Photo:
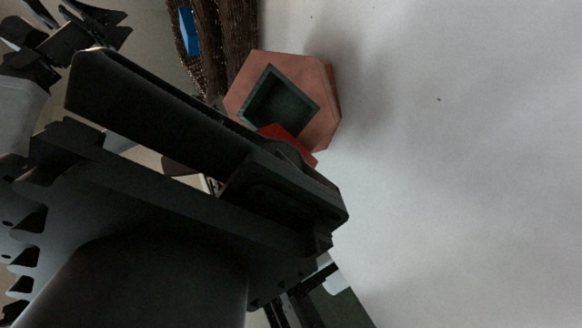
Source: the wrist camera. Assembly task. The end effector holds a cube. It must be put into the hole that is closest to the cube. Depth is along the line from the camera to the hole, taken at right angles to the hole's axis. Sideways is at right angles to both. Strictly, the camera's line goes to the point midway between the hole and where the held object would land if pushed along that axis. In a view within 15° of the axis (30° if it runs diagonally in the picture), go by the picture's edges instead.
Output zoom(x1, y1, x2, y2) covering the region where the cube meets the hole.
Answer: zoom(170, 50, 400, 280)
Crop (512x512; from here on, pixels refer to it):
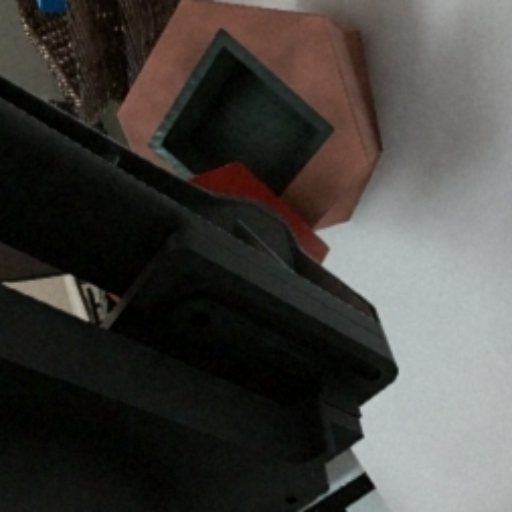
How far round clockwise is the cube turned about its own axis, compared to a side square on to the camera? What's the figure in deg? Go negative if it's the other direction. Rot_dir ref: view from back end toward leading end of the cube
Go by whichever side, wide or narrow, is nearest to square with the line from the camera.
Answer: -6
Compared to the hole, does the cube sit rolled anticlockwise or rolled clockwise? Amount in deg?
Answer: Clockwise, 1 deg
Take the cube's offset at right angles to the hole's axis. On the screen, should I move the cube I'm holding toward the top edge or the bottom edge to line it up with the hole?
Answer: top
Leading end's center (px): [247, 246]
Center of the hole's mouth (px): [234, 137]
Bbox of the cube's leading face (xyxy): [171, 159, 332, 323]
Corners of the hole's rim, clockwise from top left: [223, 45], [318, 130], [245, 221], [159, 144]
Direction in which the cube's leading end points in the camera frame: [0.30, -0.31, 0.90]
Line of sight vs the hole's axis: 21 deg
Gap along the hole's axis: 15.3 mm
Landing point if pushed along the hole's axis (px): [258, 236]
